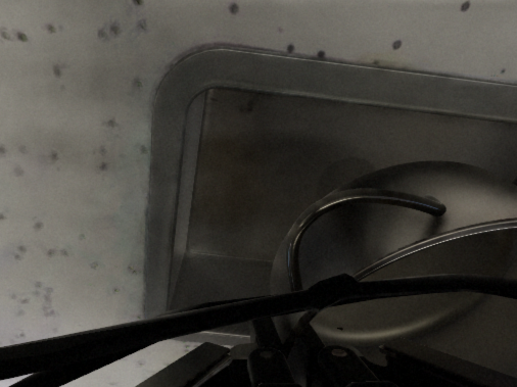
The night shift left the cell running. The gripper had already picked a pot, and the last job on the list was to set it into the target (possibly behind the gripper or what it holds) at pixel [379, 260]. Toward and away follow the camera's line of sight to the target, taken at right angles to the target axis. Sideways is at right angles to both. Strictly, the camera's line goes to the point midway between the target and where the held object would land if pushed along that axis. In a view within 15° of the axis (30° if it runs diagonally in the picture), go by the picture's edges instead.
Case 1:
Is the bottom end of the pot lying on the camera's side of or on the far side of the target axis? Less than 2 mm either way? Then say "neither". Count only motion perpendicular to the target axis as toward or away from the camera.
Camera's side
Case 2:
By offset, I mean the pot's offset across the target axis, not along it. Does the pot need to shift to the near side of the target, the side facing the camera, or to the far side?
far
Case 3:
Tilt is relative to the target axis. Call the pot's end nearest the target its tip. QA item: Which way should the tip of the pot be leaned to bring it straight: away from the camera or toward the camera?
The tip should be leaned 2° toward the camera.
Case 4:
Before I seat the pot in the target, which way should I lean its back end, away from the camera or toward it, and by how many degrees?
Away from the camera, by 2 degrees.
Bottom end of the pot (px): (383, 261)
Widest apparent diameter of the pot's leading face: 226 px
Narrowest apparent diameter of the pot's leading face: 148 px
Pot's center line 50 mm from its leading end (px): (434, 339)
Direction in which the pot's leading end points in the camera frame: [0.00, -0.59, 0.81]
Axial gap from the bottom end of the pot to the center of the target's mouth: 10.0 mm
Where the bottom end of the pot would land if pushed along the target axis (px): (377, 248)
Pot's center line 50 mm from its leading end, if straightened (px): (426, 344)
